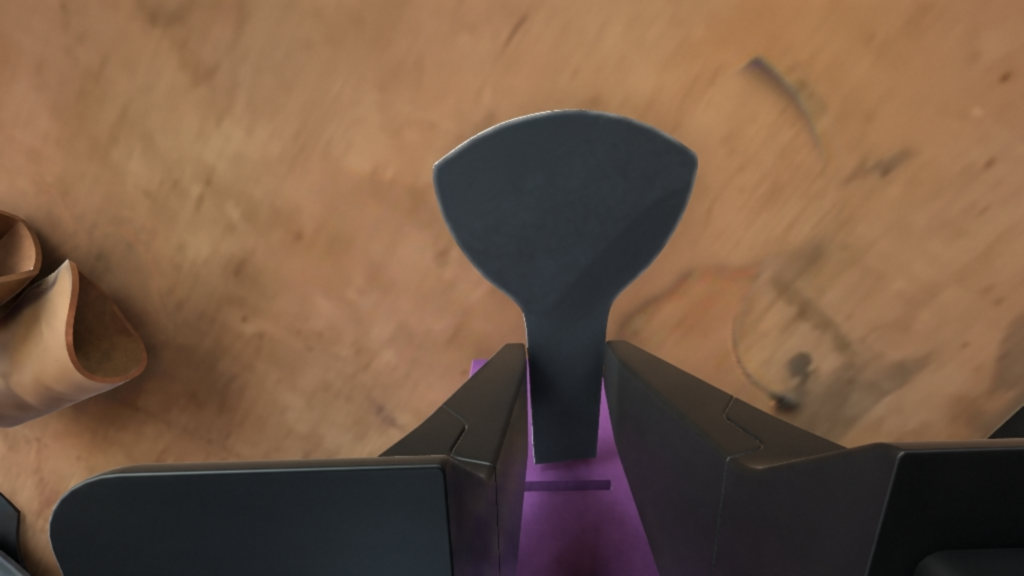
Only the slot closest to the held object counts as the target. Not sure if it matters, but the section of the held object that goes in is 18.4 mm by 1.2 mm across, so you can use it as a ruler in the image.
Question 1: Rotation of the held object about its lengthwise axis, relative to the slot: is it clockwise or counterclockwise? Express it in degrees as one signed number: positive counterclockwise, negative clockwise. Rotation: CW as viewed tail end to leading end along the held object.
8

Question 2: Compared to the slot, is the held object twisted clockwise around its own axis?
No

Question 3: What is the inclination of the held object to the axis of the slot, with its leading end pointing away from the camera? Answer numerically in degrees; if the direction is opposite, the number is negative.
0

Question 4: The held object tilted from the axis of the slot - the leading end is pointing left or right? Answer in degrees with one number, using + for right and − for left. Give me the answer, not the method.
0

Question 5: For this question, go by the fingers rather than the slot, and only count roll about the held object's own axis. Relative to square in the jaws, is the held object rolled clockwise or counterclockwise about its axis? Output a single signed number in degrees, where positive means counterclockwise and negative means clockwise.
7

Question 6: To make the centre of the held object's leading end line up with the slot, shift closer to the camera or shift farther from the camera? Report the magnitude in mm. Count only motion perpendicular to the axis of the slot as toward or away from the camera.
6.2 mm closer

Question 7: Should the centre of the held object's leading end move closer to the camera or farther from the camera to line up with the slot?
Closer

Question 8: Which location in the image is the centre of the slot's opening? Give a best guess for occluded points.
(563, 485)

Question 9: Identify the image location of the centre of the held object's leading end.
(565, 459)

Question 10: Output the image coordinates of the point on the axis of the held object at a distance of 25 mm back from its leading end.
(566, 358)

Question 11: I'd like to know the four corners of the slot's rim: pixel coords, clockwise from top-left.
(515, 481), (610, 479), (613, 490), (515, 491)

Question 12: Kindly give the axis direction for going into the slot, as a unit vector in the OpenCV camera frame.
[0.03, 0.94, 0.34]

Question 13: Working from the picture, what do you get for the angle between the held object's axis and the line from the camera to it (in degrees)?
52

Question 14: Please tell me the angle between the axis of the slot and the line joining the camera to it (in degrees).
50

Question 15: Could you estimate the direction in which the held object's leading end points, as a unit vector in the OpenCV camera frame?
[0.03, 0.94, 0.34]

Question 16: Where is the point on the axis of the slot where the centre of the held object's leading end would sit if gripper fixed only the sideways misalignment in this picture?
(563, 478)

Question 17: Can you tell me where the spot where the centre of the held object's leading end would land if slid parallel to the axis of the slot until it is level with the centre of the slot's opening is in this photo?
(565, 466)
